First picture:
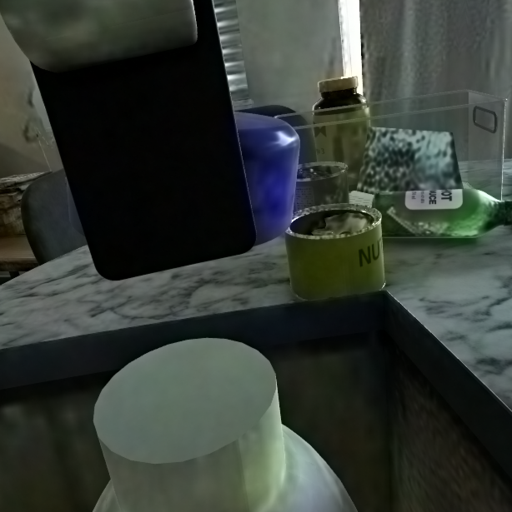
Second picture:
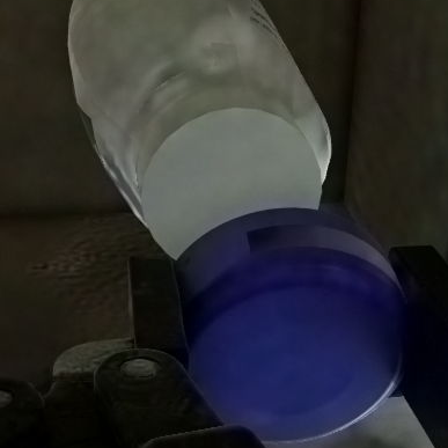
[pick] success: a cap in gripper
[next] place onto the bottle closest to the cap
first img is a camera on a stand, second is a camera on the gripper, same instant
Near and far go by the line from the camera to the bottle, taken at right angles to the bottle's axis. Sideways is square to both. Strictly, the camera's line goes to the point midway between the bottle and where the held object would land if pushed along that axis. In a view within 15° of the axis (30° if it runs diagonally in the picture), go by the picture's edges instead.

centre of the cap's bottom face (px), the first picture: (182, 214)
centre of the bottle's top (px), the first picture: (185, 389)
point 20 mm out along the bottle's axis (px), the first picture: (165, 298)
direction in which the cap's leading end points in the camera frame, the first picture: [-0.04, 0.95, 0.30]
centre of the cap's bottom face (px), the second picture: (274, 300)
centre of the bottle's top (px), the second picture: (231, 195)
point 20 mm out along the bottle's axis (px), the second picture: (247, 235)
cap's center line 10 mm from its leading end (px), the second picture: (283, 338)
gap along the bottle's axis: 34.6 mm
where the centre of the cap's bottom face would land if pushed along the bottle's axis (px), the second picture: (243, 221)
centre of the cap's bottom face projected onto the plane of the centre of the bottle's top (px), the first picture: (214, 375)
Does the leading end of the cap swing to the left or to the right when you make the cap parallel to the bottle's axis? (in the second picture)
left
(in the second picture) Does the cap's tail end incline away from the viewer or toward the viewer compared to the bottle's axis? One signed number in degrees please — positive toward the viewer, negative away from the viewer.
-10
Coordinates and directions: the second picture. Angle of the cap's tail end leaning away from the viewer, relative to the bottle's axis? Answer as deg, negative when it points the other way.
+10
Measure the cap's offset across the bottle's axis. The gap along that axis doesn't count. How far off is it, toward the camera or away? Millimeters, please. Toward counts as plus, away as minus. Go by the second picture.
-6.3 mm
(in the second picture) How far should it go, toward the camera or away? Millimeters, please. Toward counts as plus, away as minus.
+6.3 mm
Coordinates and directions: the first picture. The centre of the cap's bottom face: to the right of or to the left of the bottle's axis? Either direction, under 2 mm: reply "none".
right
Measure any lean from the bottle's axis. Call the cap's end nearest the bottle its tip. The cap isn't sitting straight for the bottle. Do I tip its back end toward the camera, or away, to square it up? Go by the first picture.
Away
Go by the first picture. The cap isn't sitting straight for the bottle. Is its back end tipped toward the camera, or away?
Toward
